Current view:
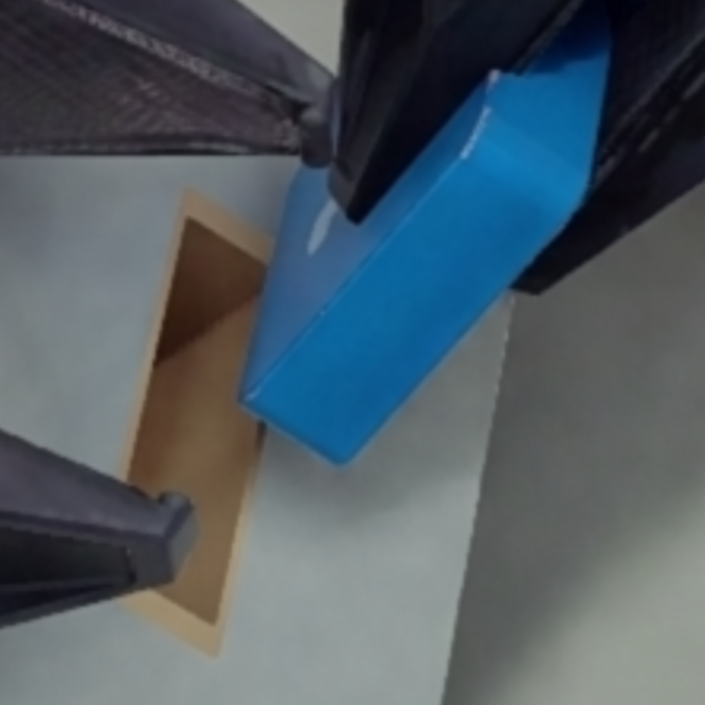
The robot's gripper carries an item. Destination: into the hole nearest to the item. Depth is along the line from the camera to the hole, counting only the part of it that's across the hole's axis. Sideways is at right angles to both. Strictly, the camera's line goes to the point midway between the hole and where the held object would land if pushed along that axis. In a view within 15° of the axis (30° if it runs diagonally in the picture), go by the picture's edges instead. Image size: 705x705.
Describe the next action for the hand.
Swing the item's tail end 13.3 deg toward the bottom of the picture and 8.9 deg nearer to the camera, pivoting on its leading end. Turn it 8.8 deg anticlockwise, as seen from its tail end. Shift the item 1.4 mm toward the bottom of the picture and 11.5 mm nearer to the camera. Then guide it straight in.
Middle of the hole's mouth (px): [200, 417]
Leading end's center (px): [311, 323]
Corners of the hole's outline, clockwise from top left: [186, 214], [288, 278], [215, 627], [107, 563]
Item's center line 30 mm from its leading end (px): [541, 62]
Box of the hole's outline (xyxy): [107, 214, 288, 627]
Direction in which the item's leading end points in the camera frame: [-0.57, 0.61, 0.55]
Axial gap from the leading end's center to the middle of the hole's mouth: 3.9 mm
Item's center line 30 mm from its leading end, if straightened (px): [569, 157]
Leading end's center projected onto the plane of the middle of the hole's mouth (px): [279, 344]
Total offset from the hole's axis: 11.6 mm
